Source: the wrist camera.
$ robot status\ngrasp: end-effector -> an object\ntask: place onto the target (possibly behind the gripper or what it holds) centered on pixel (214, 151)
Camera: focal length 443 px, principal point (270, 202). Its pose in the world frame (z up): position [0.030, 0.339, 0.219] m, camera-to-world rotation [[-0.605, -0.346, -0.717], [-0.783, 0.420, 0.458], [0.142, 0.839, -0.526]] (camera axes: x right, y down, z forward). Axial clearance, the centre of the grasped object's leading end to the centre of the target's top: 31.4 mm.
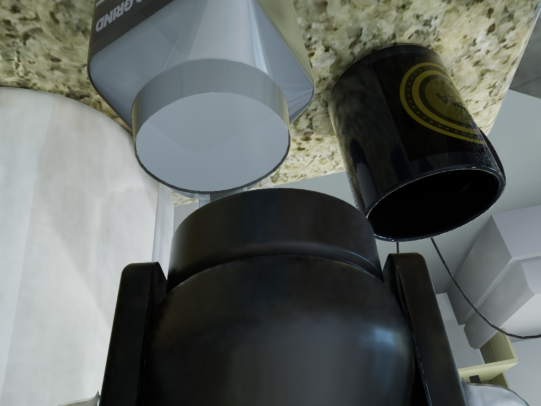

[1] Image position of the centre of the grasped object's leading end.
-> (273, 248)

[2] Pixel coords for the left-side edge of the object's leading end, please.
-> (173, 254)

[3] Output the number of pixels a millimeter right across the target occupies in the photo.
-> 3.7

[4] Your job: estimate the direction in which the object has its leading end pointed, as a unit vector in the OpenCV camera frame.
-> [-0.05, -0.80, 0.60]

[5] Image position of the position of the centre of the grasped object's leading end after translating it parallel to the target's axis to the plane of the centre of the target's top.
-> (256, 146)

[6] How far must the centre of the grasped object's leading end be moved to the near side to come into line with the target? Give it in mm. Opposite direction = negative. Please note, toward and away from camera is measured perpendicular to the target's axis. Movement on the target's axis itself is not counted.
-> 0.2

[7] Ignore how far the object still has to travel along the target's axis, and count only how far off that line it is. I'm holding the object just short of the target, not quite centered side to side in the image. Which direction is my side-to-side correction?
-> Leftward.

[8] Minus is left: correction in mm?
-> -11.4 mm

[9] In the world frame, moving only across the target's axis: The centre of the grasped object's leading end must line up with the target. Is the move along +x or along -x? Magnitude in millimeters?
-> +x, 7.0 mm

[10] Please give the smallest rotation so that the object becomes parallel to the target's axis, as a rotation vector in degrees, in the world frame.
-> [1, -7, 0]

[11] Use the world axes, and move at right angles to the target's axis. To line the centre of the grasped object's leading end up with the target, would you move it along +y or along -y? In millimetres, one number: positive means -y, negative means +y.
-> -9.0

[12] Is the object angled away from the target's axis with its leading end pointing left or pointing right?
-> Right

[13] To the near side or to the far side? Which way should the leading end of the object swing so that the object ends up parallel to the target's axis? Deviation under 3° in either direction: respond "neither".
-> Near side

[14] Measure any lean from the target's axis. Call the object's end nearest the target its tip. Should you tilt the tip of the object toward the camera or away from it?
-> toward

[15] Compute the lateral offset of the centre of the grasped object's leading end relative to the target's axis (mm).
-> 11.4 mm
